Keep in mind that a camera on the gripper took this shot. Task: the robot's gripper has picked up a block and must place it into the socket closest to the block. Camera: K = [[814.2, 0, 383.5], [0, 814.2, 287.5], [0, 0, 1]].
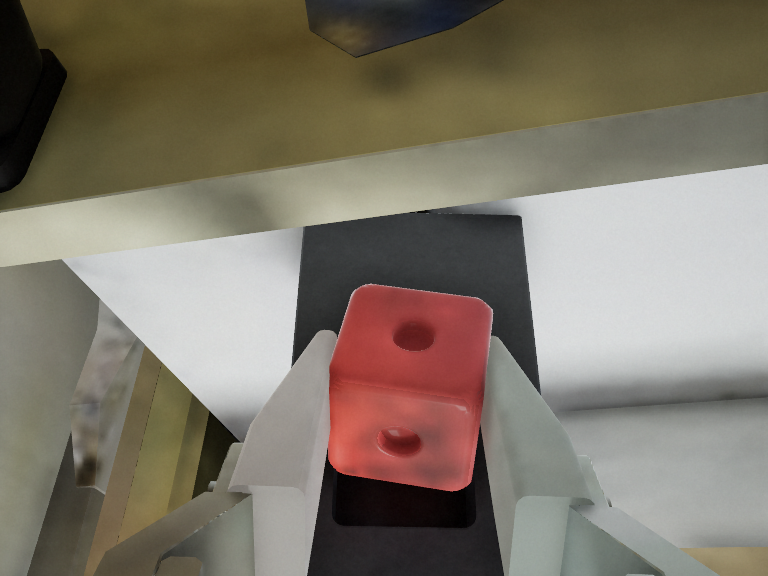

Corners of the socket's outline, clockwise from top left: (337, 394), (470, 397), (477, 528), (331, 525)
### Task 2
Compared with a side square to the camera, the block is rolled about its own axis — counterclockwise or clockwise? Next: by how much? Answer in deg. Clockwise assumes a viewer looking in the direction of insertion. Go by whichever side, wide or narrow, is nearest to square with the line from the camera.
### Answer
Clockwise, 6°
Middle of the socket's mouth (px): (403, 458)
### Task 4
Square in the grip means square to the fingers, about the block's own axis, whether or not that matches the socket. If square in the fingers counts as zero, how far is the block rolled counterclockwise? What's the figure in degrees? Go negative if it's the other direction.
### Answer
-8
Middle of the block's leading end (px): (408, 431)
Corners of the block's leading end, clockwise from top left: (356, 374), (480, 392), (467, 497), (328, 475)
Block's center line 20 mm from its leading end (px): (411, 375)
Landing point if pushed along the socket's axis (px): (407, 441)
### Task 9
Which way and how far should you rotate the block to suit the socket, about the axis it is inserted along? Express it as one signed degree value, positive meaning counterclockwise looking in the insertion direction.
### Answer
+10°
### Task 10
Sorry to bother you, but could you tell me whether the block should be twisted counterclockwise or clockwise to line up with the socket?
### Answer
Counterclockwise
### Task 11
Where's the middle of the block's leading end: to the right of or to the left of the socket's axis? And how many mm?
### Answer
Right, 0.3 mm
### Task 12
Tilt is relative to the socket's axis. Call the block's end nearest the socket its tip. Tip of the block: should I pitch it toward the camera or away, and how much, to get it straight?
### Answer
Away, 14°
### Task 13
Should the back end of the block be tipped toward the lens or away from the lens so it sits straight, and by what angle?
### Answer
Toward the lens, 14°
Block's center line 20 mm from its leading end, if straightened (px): (411, 393)
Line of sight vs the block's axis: 39°
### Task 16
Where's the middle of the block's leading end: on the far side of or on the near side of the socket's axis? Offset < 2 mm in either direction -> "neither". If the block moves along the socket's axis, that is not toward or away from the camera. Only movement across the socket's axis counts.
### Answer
Far side
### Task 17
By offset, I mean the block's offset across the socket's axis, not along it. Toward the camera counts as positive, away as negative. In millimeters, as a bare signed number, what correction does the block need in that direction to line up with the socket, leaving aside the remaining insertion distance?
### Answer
4.5
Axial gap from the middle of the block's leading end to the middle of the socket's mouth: 5.5 mm
